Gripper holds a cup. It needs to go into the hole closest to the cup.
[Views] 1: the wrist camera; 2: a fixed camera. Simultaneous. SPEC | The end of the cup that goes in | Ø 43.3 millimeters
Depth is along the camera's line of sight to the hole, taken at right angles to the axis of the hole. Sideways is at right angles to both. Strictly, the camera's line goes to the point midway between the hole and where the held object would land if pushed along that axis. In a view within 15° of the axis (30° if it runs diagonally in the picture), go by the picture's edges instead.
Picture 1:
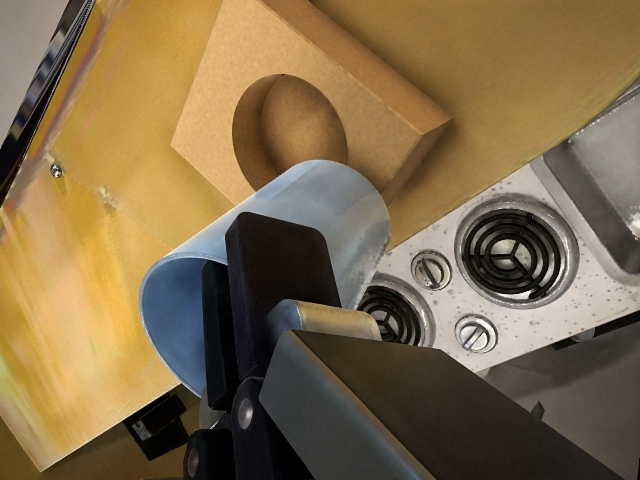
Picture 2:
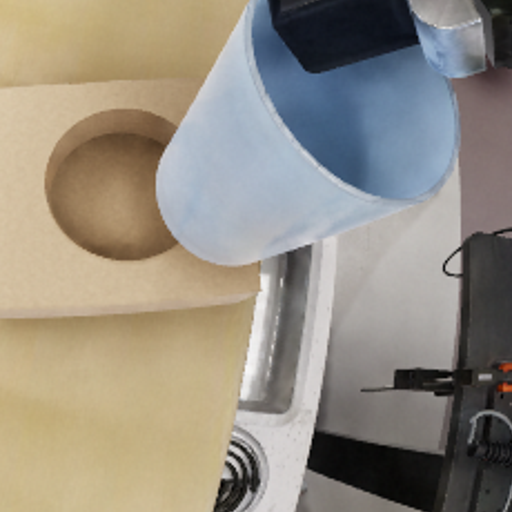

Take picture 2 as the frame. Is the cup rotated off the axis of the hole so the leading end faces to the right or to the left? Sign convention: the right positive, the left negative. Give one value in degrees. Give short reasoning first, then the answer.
Leading end at (225, 192)
50 mm back along its center line: (323, 110)
If it were straight, that would be at (285, 105)
The difference has a component of 39.3 px to the right
At about 4.97 px/mm, that's 39.3 / 4.97 = 7.9 mm
Its back end leans asin(7.9 / 50) = 9° that way, so its leading end points to the left
Answer: -9

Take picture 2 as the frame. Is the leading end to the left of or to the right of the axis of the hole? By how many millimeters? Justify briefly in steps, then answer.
Leading end at (225, 192), hole at (126, 180)
Gap along the axis ≈ 4.0 mm
Pushed straight in, it lands at (222, 197)
Its miss has a component of 95.0 px to the right
Scale that way ≈ 3.5 px/mm
Offset = 95.0 / 3.5 = 27.1 mm
Answer: 27.1 mm right
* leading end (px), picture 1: (330, 218)
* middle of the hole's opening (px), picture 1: (286, 146)
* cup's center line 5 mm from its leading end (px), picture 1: (324, 225)
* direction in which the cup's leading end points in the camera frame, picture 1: [0.40, -0.48, 0.78]
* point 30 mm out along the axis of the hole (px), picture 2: (134, 134)
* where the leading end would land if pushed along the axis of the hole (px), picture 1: (336, 214)

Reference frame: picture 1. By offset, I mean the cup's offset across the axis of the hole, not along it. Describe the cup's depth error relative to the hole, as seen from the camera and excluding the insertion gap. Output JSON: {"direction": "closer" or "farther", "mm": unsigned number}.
{"direction": "closer", "mm": 5.6}
